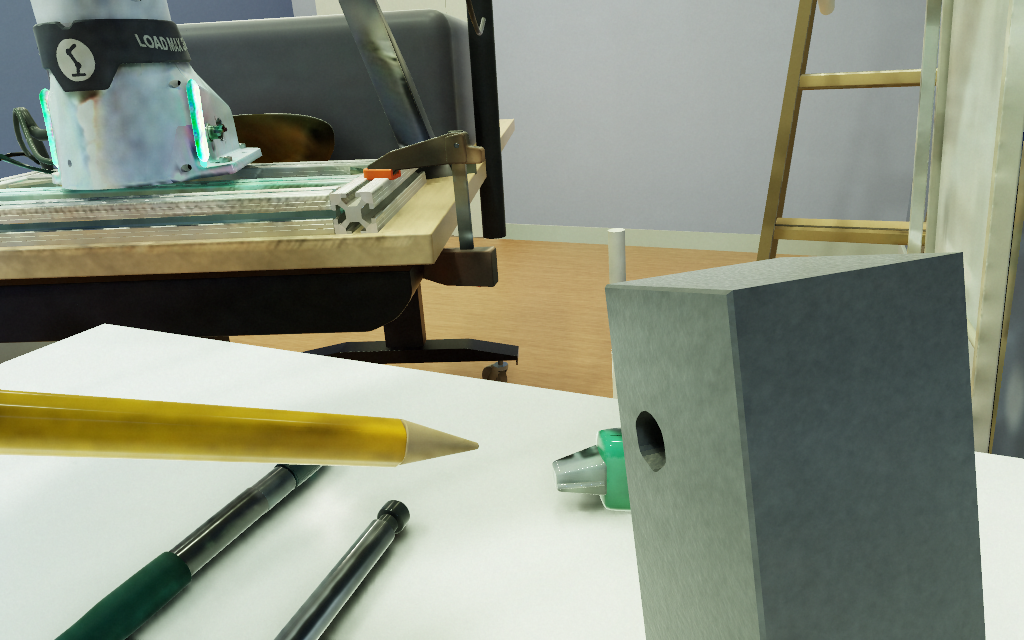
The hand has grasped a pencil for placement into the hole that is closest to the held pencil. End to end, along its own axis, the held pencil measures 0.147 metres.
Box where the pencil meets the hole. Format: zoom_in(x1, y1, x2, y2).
zoom_in(320, 100, 860, 640)
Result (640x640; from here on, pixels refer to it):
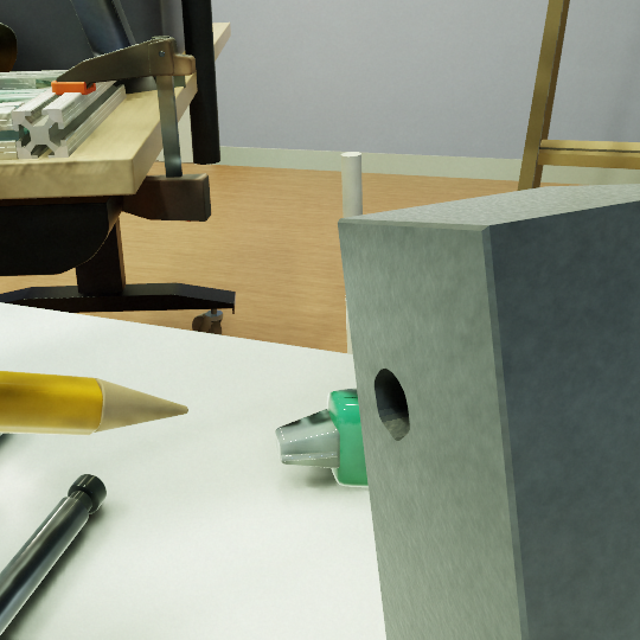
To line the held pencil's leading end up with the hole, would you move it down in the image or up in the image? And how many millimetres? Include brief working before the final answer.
Leading end at x=188, y=410, hole at x=391, y=404
Gap along the axis ≈ 27.6 mm
Pushed straight in, it lands at x=372, y=371
Its miss has a component of 36.5 px up in the image
Scale that way ≈ 7.19 px/mm
Offset = 36.5 / 7.19 = 5.1 mm
Answer: down, 5.1 mm
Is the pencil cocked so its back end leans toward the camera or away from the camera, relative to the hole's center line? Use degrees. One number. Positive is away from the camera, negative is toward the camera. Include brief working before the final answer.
If it were straight, the pencil would be seen about 80° from end-on
It's seen about 61° from end-on
Its back end leans 80 - 61 = 19° toward the camera, so its leading end points away from the camera
Answer: -19
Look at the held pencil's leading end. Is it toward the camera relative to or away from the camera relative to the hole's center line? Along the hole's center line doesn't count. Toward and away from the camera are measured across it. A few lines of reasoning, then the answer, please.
Leading end at x=188, y=410, hole at x=391, y=404
Gap along the axis ≈ 27.6 mm
Pushed straight in, it lands at x=372, y=371
Its miss has a component of 10.0 px away from the camera
Scale that way ≈ 2.88 px/mm
Offset = 10.0 / 2.88 = 3.5 mm
Answer: away
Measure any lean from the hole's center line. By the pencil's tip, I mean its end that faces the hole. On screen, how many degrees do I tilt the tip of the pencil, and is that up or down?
12°, up
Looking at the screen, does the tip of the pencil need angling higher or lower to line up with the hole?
Higher
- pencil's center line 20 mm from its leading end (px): x=46, y=402
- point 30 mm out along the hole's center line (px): x=182, y=451
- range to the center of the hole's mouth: 11.6 cm
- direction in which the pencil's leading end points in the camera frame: [0.85, 0.14, 0.51]
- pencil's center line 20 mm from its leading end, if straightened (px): x=38, y=441
